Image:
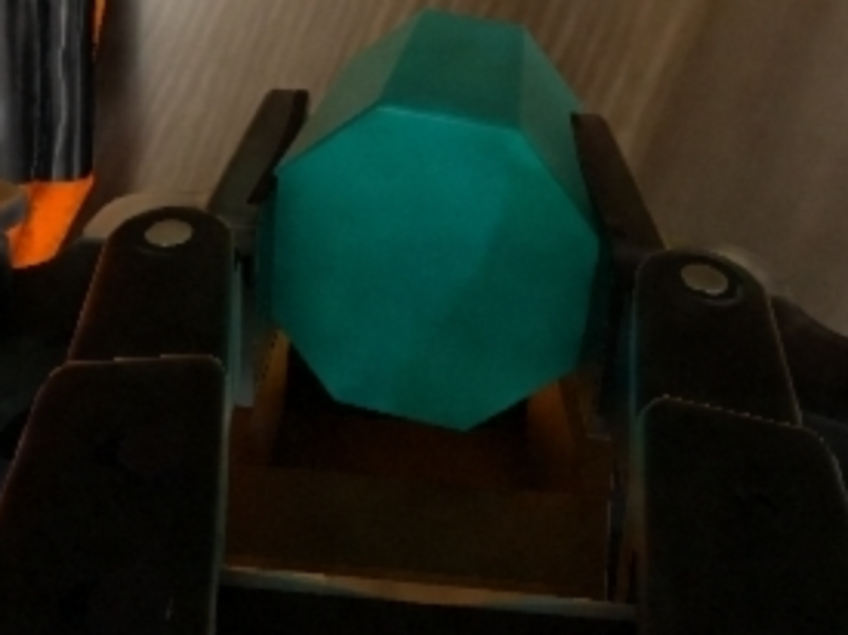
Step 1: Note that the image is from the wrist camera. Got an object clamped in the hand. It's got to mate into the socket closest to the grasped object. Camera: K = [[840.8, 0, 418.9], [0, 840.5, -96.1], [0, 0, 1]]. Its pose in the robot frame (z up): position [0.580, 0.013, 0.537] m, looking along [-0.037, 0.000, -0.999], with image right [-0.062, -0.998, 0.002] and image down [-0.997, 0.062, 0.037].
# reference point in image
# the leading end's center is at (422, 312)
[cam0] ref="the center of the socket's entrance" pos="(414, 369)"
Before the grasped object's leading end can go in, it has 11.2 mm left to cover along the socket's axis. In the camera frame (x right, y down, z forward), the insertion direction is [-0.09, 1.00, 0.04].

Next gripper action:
Tilt the object's tail end 3° left and 7° away from the camera, pivoting on its leading end. Twist it 7° counterclockwise, as seen from its tail end. Move the object 5 mm away from the camera. Then push it straight in.

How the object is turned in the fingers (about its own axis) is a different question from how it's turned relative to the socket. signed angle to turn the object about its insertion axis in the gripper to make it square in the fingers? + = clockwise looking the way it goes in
-6°

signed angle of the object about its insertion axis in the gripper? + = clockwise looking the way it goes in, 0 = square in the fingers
+6°

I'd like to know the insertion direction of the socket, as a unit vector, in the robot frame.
[-0.99, 0.15, 0.00]

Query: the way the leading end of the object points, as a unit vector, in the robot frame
[-0.97, 0.20, -0.13]

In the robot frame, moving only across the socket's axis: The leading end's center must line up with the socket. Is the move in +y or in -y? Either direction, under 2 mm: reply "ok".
ok

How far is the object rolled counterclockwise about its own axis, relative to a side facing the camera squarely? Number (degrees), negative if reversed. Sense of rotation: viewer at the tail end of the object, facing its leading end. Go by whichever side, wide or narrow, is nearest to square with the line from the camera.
-2

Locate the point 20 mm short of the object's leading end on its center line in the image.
(443, 179)

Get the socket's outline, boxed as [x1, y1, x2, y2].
[236, 282, 587, 496]

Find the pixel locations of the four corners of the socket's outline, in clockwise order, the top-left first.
(294, 282), (537, 305), (587, 496), (236, 463)

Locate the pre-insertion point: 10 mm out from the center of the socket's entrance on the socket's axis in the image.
(420, 302)

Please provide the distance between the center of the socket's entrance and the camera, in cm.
13.9 cm

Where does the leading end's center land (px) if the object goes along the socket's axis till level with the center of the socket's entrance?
(414, 390)
